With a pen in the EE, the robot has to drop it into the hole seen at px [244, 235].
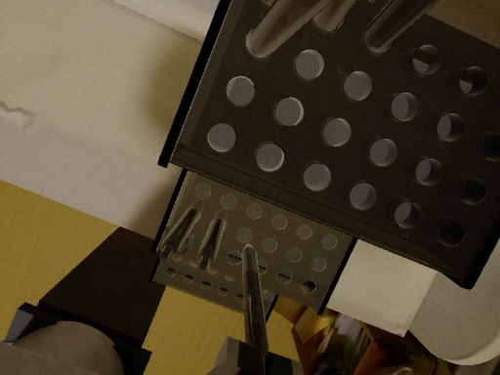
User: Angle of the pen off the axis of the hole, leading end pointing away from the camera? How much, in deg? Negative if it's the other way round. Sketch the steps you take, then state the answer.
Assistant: If it were straight, the pen would be seen about 18° from end-on
It's seen about 21° from end-on
Its rear end leans 21 - 18 = 3° further from the camera, so its leading end points nearer to the camera
Answer: -3

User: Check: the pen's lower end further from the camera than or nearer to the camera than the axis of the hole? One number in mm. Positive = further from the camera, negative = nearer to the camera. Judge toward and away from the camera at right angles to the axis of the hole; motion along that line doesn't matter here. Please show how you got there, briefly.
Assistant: Leading end at (248, 245), hole at (244, 235)
Gap along the axis ≈ 0.9 mm
Pushed straight in, it lands at (248, 245)
Its miss has a component of 10.3 px further from the camera
Scale that way ≈ 1.29 px/mm
Offset = 10.3 / 1.29 = 8.0 mm
Answer: 8.0
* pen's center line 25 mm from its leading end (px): (249, 259)
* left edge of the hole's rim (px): (237, 236)
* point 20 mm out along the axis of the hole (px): (245, 243)
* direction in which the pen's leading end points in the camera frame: [-0.04, -0.22, 0.97]
